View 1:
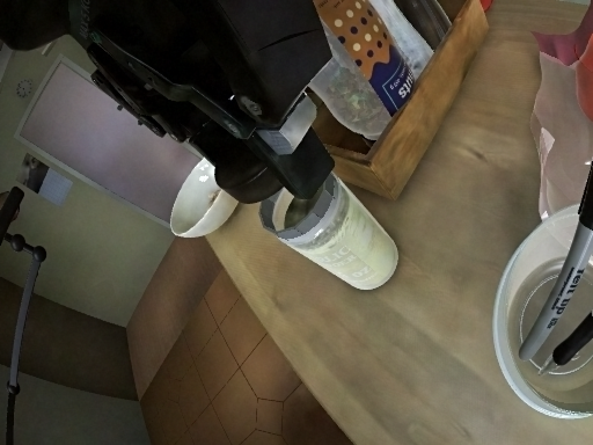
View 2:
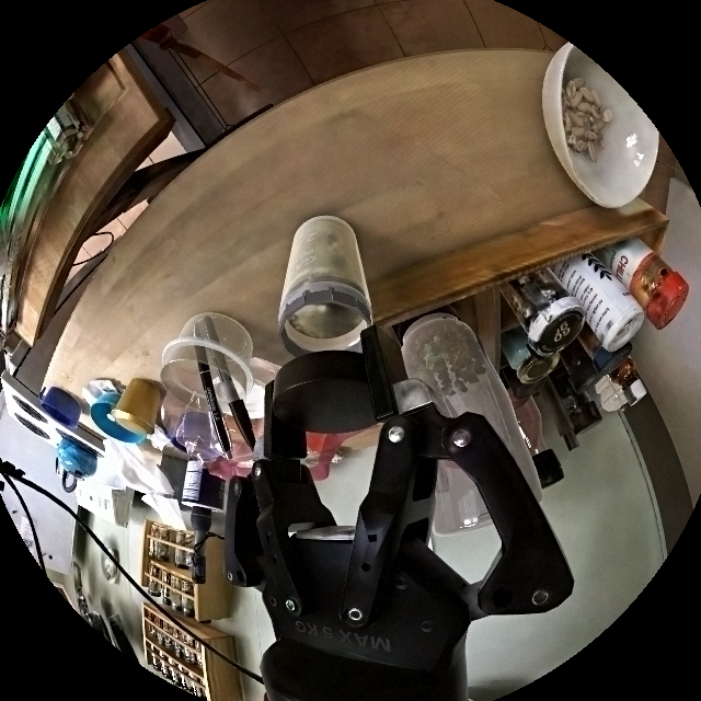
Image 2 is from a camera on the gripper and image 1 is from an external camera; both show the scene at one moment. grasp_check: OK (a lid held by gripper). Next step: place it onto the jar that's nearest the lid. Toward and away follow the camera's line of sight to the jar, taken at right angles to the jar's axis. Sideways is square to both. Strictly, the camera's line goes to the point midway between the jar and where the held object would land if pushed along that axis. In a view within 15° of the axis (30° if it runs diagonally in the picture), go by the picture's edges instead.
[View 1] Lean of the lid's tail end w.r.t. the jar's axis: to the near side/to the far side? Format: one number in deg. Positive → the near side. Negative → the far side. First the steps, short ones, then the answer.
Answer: Leading end at (269, 157)
10 mm back along its center line: (255, 144)
If it were straight, that would be at (254, 145)
The difference has a component of 0.3 px to the near side
At about 0.9 px/mm, that's 0.3 / 0.9 = 0.3 mm
Its tail end leans asin(0.3 / 10) = 2° that way, so its leading end points to the far side
Answer: 2
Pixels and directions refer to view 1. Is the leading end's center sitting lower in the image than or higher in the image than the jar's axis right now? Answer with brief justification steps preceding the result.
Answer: Leading end at (269, 157), jar at (289, 193)
Gap along the axis ≈ 23.0 mm
Pushed straight on, it lands at (299, 181)
Its miss has a component of 14.5 px toward the top of the picture
Scale that way ≈ 1.91 px/mm
Offset = 14.5 / 1.91 = 7.6 mm
Answer: Higher
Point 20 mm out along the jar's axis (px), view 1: (263, 172)
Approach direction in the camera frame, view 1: [0.62, 0.43, 0.66]
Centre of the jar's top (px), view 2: (325, 338)
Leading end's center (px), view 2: (332, 385)
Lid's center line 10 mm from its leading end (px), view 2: (333, 405)
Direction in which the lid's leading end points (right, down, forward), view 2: [-0.06, -0.78, 0.63]
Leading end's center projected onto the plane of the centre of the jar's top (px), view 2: (331, 348)
